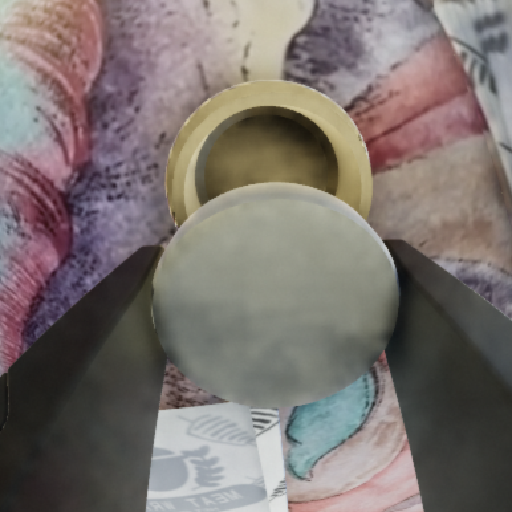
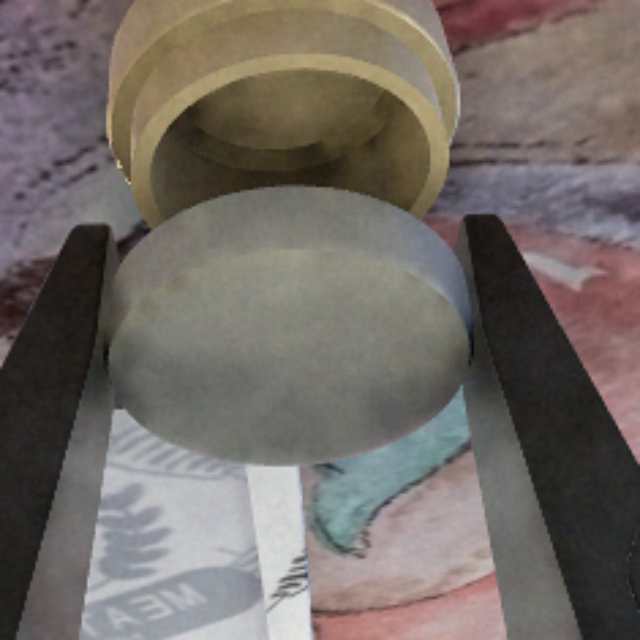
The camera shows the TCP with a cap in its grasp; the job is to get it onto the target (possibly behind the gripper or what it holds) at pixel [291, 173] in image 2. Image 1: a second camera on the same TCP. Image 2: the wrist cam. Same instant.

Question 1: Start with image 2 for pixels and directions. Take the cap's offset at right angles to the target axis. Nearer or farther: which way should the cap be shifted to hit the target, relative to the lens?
Nearer

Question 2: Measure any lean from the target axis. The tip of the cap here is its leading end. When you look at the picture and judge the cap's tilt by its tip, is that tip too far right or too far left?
The tip is too far right.

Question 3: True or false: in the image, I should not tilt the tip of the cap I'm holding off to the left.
False

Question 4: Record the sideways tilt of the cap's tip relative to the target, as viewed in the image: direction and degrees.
Right, 3°

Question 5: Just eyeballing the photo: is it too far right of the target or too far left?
It's too far left.

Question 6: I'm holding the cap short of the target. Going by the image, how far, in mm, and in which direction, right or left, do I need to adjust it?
1.7 mm, right

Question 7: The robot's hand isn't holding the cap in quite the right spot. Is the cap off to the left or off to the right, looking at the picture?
It's off to the left.
